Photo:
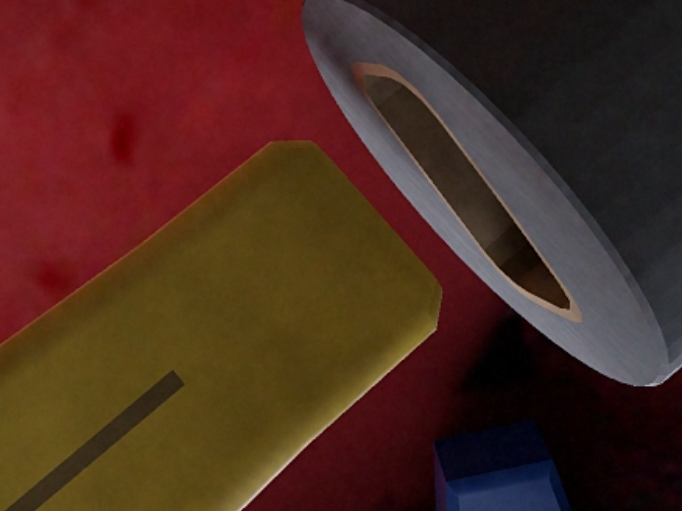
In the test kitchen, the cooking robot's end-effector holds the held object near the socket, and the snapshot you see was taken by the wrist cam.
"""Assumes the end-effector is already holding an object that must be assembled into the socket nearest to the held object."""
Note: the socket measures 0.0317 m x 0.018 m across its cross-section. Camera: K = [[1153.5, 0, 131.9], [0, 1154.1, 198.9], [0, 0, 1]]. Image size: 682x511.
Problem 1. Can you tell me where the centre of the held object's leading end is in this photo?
[373, 217]
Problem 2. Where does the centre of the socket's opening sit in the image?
[463, 191]
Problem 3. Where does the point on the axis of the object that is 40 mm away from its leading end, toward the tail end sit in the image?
[96, 448]
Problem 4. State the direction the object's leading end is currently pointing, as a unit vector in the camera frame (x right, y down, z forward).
[0.77, -0.64, 0.02]
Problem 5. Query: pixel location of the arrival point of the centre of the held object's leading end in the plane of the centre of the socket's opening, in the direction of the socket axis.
[430, 169]
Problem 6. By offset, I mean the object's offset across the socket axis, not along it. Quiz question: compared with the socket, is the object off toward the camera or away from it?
Away from it
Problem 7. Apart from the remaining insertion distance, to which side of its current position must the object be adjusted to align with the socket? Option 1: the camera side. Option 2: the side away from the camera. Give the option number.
1
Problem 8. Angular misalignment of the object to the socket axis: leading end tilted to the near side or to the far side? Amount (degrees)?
0 deg
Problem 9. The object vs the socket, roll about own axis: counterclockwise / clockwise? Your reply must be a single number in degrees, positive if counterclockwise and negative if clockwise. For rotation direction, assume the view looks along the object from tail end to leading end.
22
